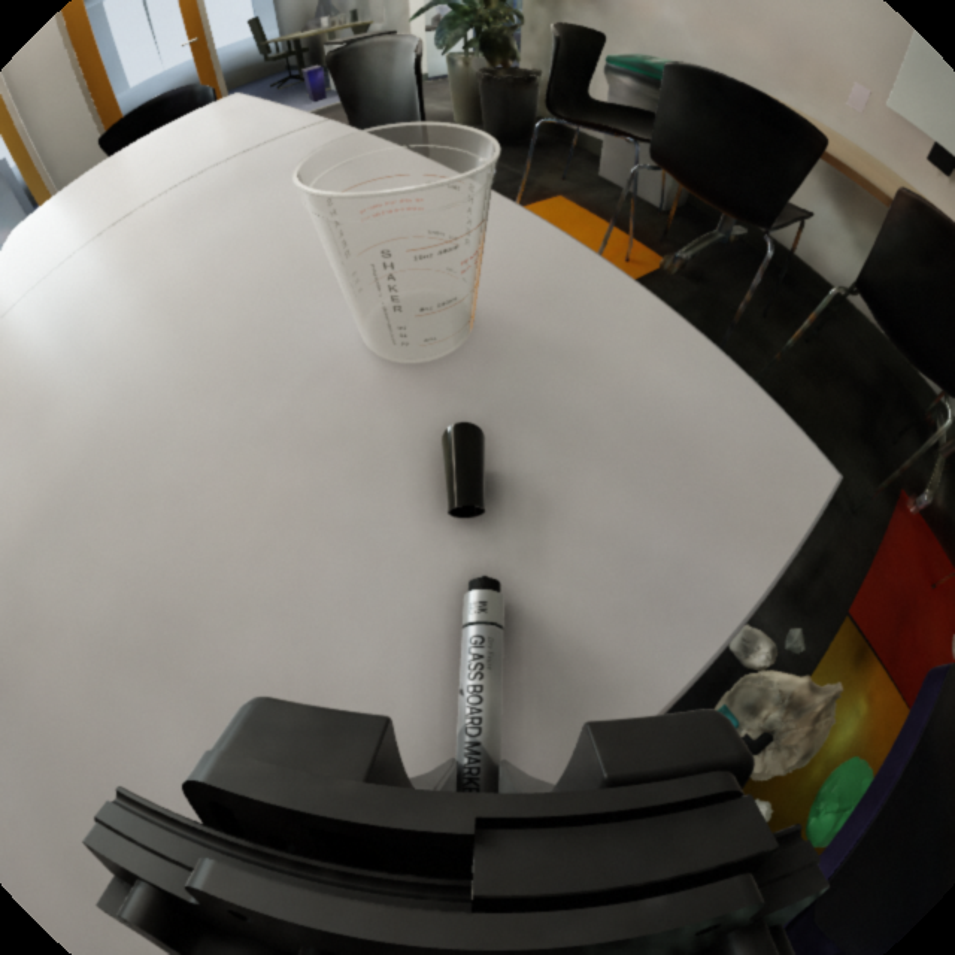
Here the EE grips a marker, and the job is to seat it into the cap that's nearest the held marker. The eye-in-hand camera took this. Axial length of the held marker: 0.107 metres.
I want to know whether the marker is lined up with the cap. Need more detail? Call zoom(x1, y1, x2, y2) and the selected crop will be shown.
zoom(340, 460, 550, 670)
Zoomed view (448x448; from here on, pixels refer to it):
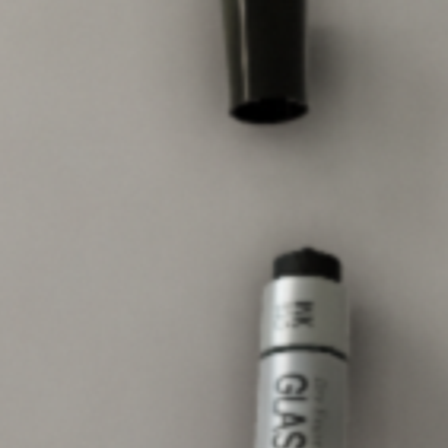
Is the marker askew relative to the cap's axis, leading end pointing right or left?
right
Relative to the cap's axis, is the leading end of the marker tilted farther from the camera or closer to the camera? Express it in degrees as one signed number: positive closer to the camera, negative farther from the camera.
-14
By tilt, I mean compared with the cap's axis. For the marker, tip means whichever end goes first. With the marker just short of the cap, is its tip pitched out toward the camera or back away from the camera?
Back away from the camera
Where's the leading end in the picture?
[307, 247]
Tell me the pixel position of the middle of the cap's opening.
[269, 111]
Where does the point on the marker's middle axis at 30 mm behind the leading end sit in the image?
[303, 394]
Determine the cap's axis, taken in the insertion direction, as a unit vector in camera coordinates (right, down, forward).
[-0.06, -0.91, 0.41]
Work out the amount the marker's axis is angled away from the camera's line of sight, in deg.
65°
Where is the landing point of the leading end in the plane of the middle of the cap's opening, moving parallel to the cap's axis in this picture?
[299, 113]
